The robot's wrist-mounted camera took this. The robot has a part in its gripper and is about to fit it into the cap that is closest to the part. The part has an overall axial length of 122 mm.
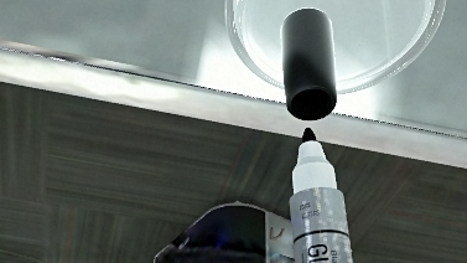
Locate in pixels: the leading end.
(307, 128)

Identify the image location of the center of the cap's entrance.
(311, 104)

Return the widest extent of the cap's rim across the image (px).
42

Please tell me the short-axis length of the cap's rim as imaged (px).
29

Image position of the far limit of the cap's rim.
(312, 118)

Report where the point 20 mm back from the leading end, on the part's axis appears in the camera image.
(314, 186)

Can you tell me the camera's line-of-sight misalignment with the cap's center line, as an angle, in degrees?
45.5

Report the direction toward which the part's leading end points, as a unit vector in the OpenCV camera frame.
[-0.03, -0.91, 0.42]

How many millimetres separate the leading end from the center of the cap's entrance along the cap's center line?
11.7 mm

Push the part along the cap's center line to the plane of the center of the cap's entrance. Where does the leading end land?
(306, 101)

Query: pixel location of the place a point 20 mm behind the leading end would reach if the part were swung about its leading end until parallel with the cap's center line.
(311, 179)

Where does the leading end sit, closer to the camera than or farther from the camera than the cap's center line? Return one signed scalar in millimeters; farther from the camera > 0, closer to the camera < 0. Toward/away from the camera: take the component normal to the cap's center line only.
-1.6

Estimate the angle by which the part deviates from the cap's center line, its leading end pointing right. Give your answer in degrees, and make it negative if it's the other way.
-2.4

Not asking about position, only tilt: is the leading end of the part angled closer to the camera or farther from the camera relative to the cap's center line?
Closer

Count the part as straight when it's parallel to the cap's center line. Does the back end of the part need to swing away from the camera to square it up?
No
